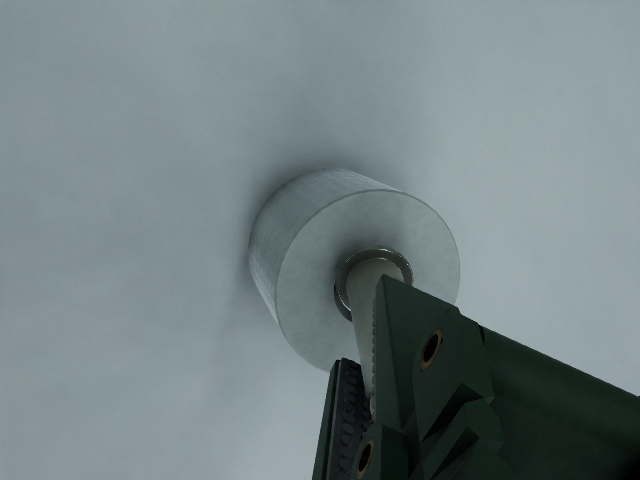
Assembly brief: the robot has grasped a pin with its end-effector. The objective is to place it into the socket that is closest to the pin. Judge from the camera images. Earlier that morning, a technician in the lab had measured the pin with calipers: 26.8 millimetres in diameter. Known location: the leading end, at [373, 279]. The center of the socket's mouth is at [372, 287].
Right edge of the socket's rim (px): [409, 283]
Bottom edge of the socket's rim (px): [371, 325]
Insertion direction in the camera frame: [-0.28, -0.25, 0.93]
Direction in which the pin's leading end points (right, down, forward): [-0.04, -0.39, 0.92]
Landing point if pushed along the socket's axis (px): [367, 274]
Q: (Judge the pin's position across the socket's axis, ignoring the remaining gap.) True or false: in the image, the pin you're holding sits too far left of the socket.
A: True
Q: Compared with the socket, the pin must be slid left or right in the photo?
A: Right
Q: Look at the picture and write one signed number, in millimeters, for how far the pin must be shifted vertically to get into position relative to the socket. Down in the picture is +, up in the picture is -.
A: +5.2 mm
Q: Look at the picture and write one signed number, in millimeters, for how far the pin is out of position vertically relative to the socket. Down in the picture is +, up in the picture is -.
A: -5.2 mm
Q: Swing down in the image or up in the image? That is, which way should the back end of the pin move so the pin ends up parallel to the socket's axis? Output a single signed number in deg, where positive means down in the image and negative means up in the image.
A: -8
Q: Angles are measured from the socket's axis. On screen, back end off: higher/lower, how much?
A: Lower, 8°
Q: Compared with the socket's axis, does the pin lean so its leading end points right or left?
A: Right
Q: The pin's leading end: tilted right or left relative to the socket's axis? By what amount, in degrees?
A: Right, 14°
